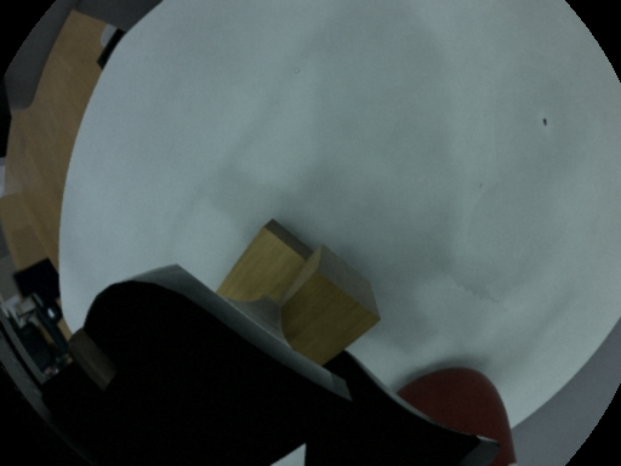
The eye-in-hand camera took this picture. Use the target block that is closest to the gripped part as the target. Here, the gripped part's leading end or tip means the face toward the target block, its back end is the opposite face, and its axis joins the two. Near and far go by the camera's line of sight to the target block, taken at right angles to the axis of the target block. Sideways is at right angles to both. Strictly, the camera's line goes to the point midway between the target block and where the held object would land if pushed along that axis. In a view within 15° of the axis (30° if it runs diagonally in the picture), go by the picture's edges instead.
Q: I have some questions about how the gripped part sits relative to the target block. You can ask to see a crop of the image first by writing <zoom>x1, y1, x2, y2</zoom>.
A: <zoom>60, 110, 410, 460</zoom>
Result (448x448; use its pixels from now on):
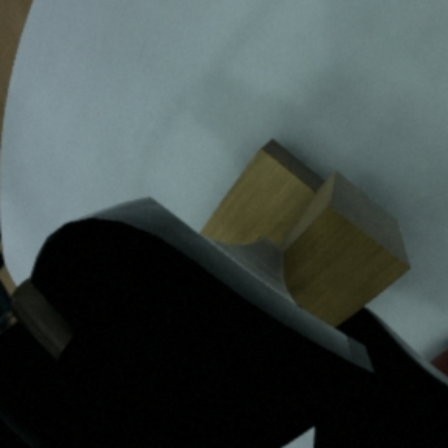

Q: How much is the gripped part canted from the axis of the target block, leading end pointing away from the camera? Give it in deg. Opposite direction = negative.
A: 1

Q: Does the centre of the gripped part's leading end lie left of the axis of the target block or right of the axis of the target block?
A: right

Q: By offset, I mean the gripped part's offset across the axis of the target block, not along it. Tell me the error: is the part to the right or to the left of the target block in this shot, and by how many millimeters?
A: To the right, 26.2 millimeters
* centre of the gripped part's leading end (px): (314, 250)
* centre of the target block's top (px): (247, 227)
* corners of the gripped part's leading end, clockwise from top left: (335, 169), (399, 221), (298, 310), (242, 272)
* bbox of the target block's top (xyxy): [188, 146, 325, 288]
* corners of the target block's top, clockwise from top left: (260, 146), (325, 198), (240, 288), (188, 248)
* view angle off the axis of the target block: 36 degrees
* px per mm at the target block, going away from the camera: 2.1
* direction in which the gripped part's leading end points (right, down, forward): [0.10, -0.27, 0.96]

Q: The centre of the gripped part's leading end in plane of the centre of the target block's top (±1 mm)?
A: yes
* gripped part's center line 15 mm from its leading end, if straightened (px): (308, 276)
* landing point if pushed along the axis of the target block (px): (315, 249)
